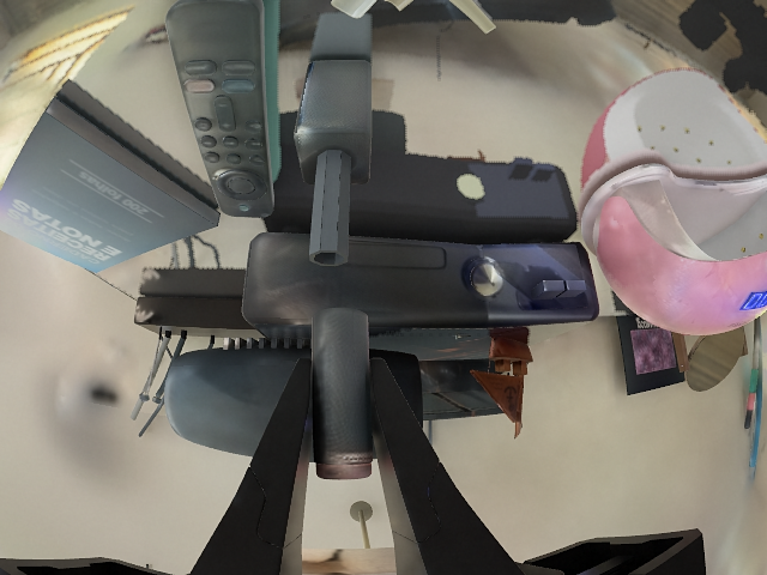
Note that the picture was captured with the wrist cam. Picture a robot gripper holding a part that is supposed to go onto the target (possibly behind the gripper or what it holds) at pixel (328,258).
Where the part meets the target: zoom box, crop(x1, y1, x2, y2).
crop(190, 230, 510, 550)
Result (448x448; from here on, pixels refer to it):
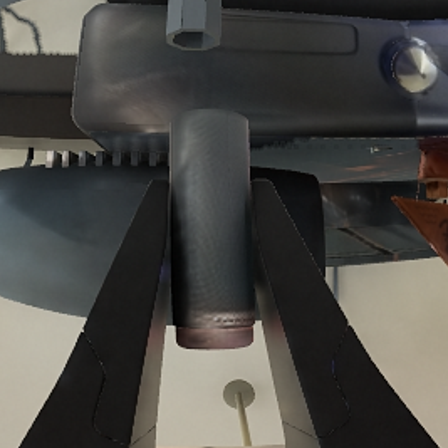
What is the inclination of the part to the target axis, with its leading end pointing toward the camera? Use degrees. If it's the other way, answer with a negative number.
-8
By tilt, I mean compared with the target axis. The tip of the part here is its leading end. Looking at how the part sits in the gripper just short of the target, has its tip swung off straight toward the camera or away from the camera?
Its tip has swung 8° away from the camera.
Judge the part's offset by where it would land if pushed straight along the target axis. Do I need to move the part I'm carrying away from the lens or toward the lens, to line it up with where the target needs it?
I need to move it toward the lens.
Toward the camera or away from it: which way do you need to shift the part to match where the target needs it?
Toward
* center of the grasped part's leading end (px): [209, 123]
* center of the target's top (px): [193, 40]
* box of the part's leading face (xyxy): [170, 108, 248, 137]
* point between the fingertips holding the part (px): [216, 184]
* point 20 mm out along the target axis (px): [190, 127]
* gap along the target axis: 18.4 mm
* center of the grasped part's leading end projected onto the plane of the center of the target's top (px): [210, 46]
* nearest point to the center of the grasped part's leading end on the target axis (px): [190, 119]
